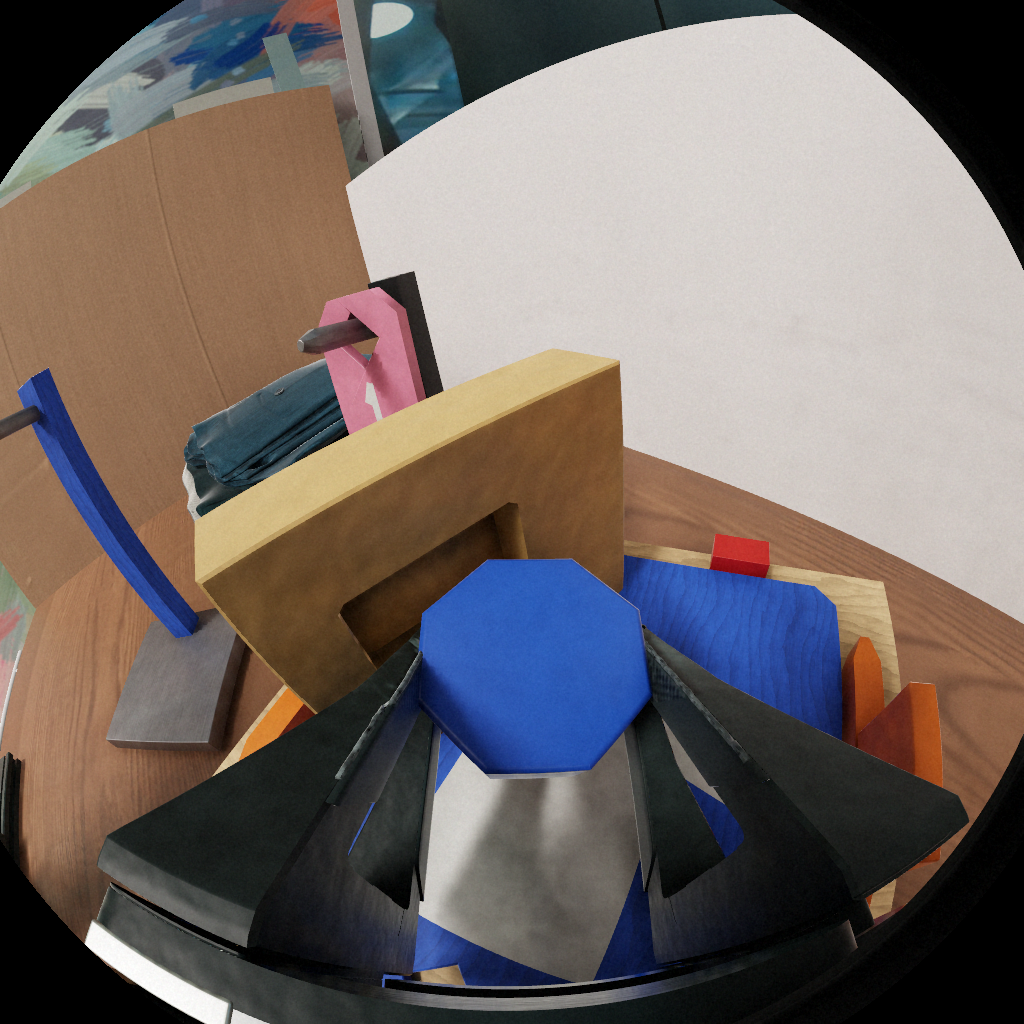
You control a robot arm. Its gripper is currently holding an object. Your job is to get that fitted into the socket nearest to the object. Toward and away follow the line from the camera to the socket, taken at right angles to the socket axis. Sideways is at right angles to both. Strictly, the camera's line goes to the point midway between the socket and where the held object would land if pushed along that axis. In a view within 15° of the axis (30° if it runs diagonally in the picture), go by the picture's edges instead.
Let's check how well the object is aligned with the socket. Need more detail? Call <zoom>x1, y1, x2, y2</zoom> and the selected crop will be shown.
<zoom>200, 270, 710, 780</zoom>
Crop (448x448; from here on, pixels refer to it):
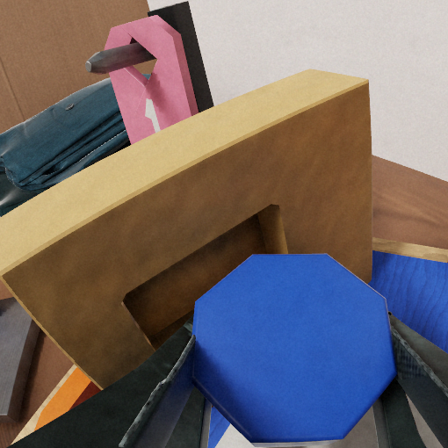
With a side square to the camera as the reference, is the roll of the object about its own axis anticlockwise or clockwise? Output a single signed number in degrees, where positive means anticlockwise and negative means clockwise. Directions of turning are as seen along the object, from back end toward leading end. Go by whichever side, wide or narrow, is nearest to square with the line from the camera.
-14.2
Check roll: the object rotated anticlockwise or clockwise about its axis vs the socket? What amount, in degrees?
Anticlockwise, 2.3°
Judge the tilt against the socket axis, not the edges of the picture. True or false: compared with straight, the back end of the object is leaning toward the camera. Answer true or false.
false
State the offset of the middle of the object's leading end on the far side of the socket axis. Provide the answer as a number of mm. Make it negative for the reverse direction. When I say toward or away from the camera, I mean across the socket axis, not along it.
0
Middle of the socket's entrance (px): (218, 287)
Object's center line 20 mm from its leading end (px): (284, 349)
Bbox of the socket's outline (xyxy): [117, 199, 292, 366]
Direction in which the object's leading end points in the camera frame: [-0.72, -0.55, 0.43]
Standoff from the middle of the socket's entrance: 5 mm
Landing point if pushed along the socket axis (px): (219, 288)
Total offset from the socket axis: 0 mm
